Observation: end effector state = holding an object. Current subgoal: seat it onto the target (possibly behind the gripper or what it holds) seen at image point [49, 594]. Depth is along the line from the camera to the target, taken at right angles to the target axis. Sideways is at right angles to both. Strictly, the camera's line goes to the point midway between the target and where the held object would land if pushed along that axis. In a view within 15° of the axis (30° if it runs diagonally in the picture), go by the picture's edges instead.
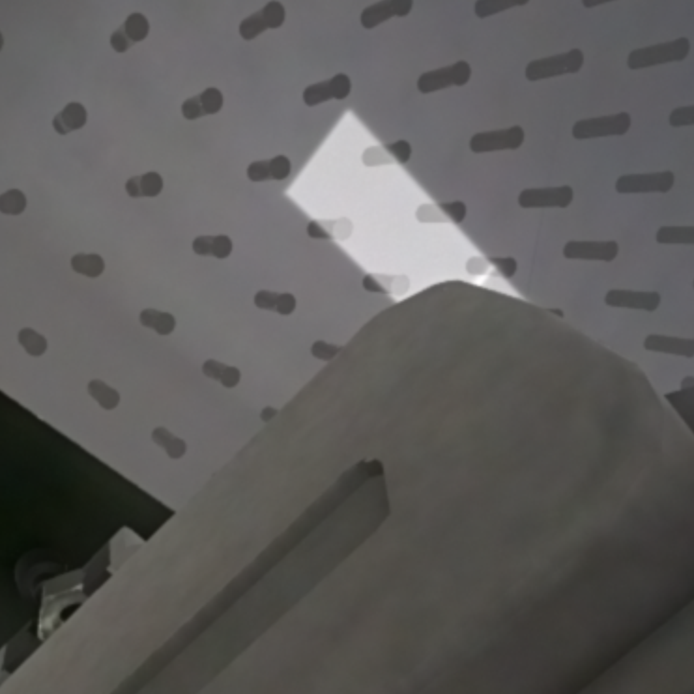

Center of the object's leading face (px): (78, 604)
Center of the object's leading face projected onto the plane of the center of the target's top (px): (70, 587)
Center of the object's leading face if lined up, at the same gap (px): (56, 611)
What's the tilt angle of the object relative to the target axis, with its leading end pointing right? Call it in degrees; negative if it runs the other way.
11.3
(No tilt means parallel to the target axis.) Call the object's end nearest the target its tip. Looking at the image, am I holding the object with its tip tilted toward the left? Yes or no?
No
